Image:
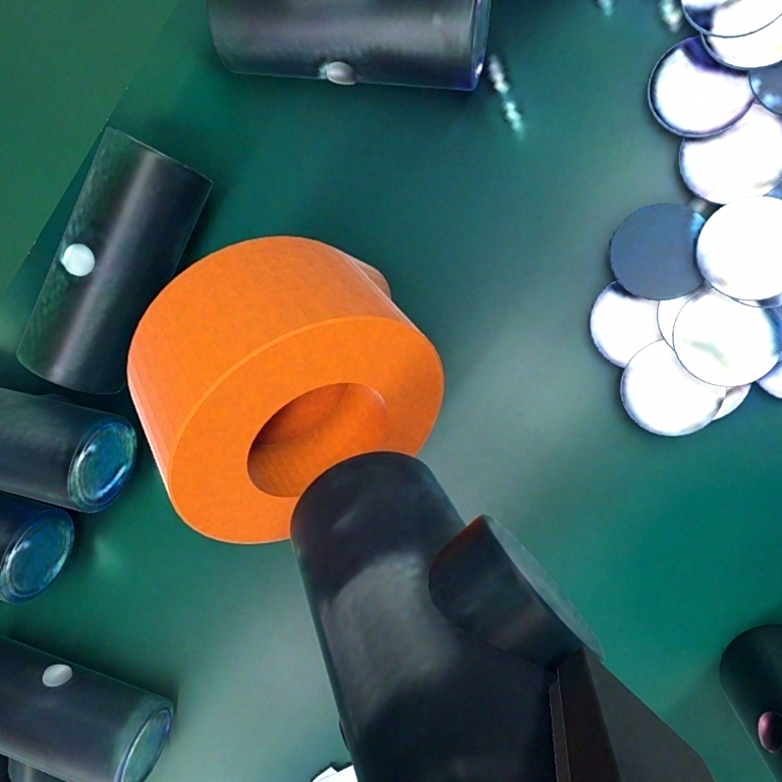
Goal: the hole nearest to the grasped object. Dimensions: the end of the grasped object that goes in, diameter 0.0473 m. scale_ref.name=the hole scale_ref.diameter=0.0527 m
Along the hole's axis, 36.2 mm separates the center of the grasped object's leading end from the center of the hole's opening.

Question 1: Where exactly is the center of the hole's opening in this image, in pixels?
[320, 443]
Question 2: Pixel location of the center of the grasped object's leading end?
[366, 513]
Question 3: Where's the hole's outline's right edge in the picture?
[384, 402]
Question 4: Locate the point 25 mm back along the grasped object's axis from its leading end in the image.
[393, 573]
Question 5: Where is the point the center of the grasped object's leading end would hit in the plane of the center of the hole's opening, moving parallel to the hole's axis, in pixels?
[316, 434]
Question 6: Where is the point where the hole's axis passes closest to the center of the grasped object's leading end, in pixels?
[370, 521]
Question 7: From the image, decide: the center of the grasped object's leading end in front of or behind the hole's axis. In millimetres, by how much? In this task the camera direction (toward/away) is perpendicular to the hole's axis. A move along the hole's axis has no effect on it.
5.5 mm in front
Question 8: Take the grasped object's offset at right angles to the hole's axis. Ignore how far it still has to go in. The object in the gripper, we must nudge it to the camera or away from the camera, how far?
Away from the camera, 5.5 mm.
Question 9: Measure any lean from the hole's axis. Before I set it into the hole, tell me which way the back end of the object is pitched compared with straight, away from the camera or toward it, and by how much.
Toward the camera by 16°
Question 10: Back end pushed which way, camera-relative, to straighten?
Away from the camera.
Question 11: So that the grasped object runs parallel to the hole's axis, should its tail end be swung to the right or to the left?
Right
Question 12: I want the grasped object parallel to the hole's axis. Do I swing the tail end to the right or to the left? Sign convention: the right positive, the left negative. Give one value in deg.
6
